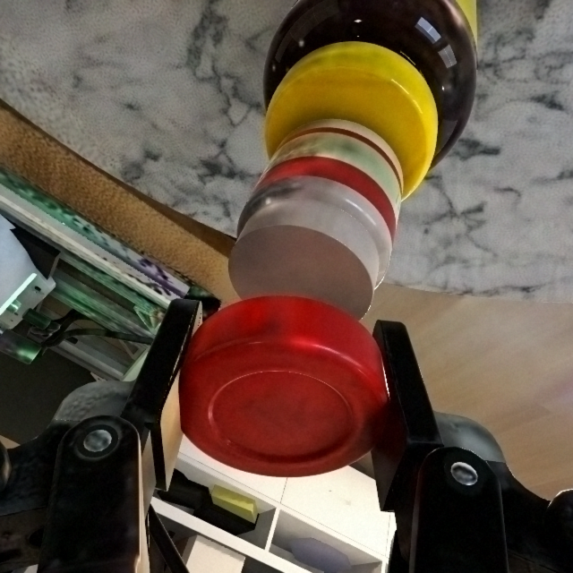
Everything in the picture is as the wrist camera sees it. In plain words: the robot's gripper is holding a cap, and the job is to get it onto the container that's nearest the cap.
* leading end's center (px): (284, 371)
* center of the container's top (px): (297, 285)
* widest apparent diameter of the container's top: 150 px
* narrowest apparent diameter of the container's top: 102 px
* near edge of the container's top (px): (316, 229)
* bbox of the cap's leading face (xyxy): [187, 294, 382, 430]
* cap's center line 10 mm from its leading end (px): (281, 407)
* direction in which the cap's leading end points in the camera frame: [0.05, -0.61, 0.79]
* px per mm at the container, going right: 3.8
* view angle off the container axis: 47.0°
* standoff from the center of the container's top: 27.4 mm
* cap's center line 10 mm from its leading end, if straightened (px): (271, 409)
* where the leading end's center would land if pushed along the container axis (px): (311, 286)
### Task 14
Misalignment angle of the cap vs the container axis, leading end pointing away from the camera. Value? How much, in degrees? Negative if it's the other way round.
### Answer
10.9
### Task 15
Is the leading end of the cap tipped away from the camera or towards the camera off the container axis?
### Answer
away
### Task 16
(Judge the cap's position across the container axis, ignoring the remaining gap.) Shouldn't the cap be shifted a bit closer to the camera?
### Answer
No
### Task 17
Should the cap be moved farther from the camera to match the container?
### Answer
Yes
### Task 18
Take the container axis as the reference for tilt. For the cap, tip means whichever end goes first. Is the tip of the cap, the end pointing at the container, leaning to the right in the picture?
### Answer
No
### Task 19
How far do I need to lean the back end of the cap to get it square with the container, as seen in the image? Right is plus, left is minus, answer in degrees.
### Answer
-10.2°
